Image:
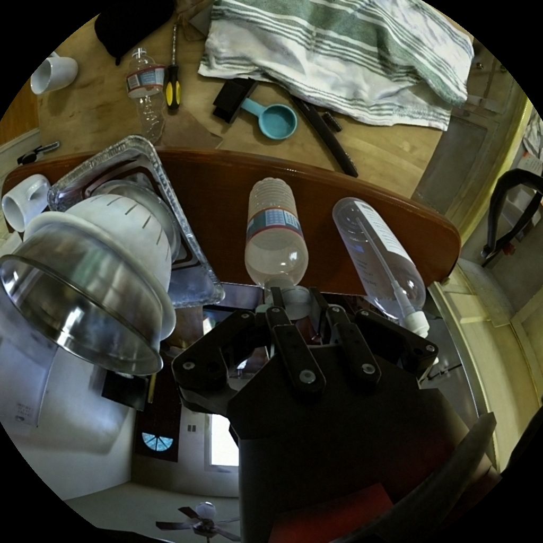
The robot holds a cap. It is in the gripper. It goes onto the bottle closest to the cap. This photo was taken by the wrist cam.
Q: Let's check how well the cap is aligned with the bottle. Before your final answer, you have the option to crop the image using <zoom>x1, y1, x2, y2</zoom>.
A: <zoom>240, 240, 350, 350</zoom>
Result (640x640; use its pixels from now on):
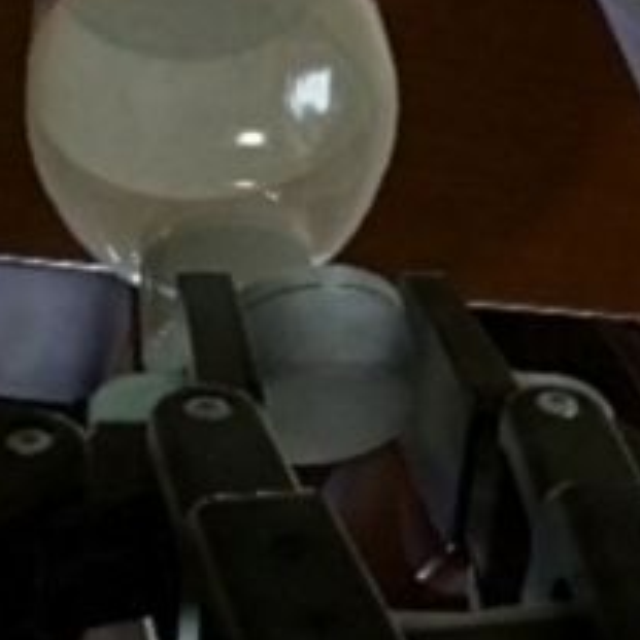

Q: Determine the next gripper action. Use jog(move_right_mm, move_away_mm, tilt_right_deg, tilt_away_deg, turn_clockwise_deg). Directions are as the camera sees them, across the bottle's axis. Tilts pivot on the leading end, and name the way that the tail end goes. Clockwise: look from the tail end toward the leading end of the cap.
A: jog(-11.1, 7.5, -1, 1, 0)

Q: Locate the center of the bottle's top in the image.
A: [232, 353]

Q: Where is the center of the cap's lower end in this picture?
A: [309, 324]

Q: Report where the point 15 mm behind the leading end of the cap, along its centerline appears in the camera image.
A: [323, 414]

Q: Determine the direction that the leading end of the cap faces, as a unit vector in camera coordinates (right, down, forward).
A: [-0.06, -0.71, 0.70]

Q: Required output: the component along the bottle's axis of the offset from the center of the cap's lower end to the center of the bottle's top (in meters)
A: 0.0018 m

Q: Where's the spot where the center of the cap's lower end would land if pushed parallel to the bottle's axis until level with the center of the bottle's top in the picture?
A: [307, 314]
